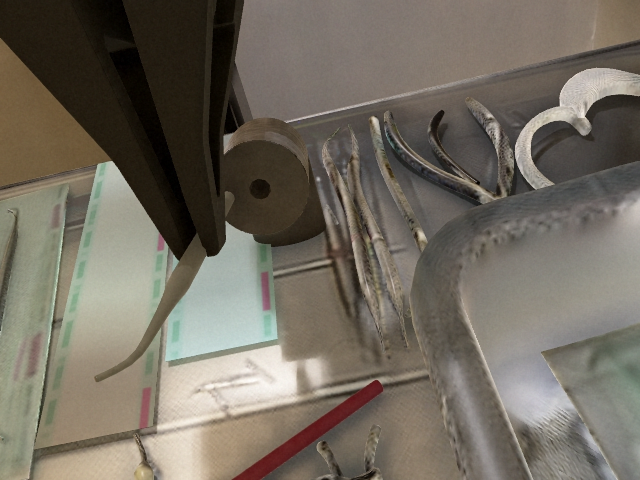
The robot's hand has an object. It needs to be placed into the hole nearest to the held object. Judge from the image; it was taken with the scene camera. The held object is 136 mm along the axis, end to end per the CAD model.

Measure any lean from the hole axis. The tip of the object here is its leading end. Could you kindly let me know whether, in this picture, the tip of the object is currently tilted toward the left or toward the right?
The tip is tilted toward the right.

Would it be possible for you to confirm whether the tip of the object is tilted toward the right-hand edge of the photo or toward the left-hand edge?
It is tilted toward the right-hand edge.

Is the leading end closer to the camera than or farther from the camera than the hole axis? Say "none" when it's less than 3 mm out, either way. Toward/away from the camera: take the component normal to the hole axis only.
Farther

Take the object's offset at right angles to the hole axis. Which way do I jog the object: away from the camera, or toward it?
toward

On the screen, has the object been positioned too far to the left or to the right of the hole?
It has been positioned too far to the left.

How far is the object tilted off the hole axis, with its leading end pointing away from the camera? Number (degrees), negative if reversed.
4

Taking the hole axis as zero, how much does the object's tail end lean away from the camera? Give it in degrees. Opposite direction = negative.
-4

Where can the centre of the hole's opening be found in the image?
(260, 189)

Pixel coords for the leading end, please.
(227, 197)

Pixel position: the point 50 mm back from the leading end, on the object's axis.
(206, 234)

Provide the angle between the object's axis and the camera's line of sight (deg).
14°

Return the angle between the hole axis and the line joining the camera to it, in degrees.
16°

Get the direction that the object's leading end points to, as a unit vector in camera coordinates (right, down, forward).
[-0.02, -0.28, 0.96]

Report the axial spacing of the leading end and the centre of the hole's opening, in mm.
2 mm

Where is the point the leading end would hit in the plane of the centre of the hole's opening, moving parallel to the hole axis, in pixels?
(228, 196)

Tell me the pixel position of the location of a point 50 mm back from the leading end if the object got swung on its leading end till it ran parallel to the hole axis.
(209, 245)
